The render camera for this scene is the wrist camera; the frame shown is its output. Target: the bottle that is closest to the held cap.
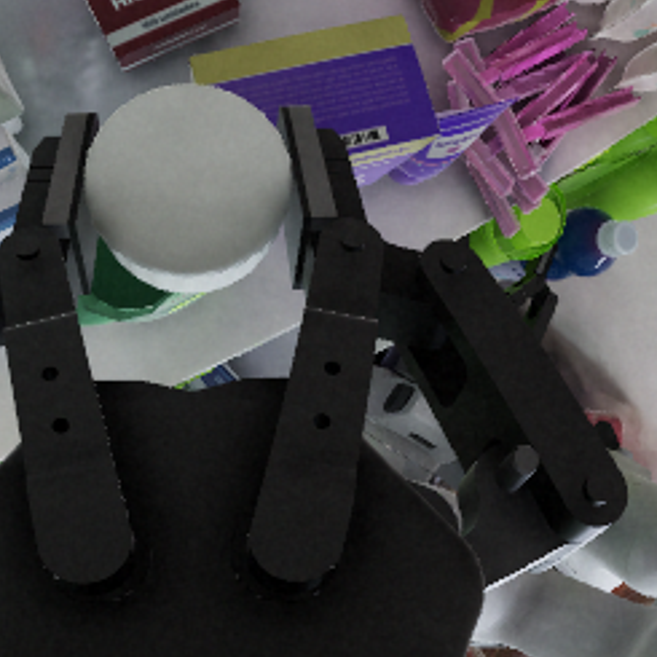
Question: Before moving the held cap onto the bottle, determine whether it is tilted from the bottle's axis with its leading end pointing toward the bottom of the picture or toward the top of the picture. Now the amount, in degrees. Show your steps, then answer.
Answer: Leading end at [189, 209]
30 mm back along its center line: [189, 181]
If it were straight, that would be at [188, 194]
The difference has a component of 12.8 px toward the top of the picture
At about 4.93 px/mm, that's 12.8 / 4.93 = 2.6 mm
Its tail end leans asin(2.6 / 30) = 5° that way, so its leading end points toward the bottom of the picture
Answer: Down, 5°

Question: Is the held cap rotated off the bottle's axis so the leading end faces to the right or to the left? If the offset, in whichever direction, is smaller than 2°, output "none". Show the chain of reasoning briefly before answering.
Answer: Leading end at [189, 209]
30 mm back along its center line: [189, 181]
If it were straight, that would be at [188, 194]
The difference has a component of 1.2 px to the right
At about 4.97 px/mm, that's 1.2 / 4.97 = 0.2 mm
Its tail end leans asin(0.2 / 30) = 0° that way
Answer: none

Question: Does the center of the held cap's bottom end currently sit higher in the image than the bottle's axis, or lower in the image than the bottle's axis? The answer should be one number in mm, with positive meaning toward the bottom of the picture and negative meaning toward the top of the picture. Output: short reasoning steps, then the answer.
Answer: Leading end at [189, 209], bottle at [120, 255]
Gap along the axis ≈ 27.4 mm
Pushed straight on, it lands at [190, 219]
Its miss has a component of 36.0 px toward the top of the picture
Scale that way ≈ 3.52 px/mm
Offset = 36.0 / 3.52 = 10.2 mm
Answer: -10.2

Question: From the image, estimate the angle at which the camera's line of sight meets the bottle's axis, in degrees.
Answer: 7°
